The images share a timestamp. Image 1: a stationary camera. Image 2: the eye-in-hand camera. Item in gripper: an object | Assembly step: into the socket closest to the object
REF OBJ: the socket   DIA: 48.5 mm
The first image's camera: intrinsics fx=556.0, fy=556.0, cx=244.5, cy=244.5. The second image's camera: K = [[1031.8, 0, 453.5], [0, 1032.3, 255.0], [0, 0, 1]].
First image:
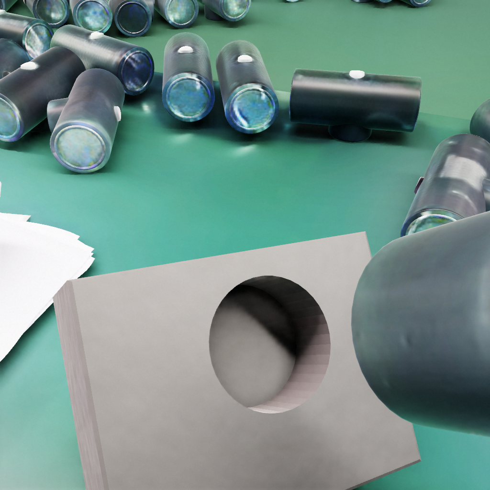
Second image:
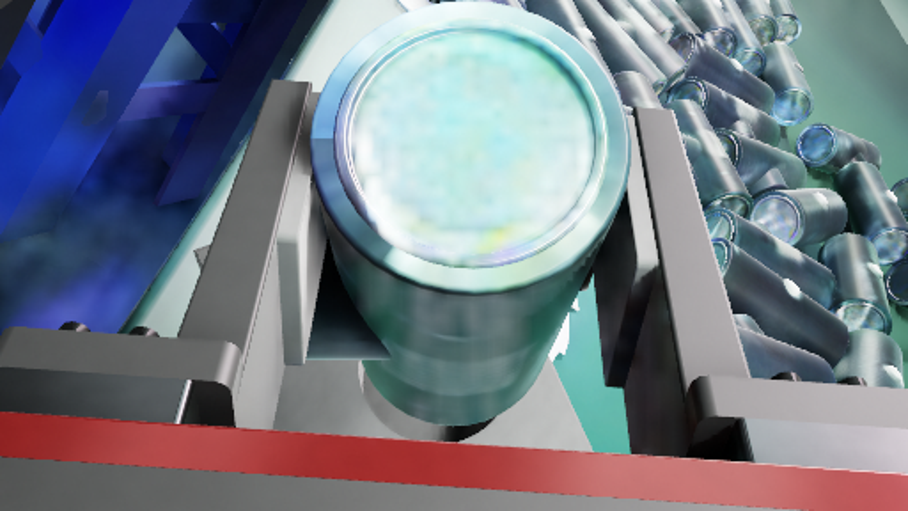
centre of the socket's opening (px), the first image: [272, 342]
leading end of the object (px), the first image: [426, 328]
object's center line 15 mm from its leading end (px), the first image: [472, 324]
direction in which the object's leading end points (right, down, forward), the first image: [-0.40, 0.18, 0.90]
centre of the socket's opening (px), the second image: [436, 366]
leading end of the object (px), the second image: [452, 331]
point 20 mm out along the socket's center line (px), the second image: [438, 351]
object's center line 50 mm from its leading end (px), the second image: [458, 267]
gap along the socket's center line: 70.6 mm
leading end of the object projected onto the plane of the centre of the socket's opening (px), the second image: [444, 390]
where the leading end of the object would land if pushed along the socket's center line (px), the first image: [291, 339]

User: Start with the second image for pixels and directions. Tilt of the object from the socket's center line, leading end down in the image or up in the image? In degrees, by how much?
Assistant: 0 deg

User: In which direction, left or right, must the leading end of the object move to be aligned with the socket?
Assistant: left

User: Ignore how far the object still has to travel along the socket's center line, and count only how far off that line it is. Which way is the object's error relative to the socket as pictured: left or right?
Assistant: Right

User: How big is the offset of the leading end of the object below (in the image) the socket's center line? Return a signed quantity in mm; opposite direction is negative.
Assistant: 7.5

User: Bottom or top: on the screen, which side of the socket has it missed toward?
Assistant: bottom
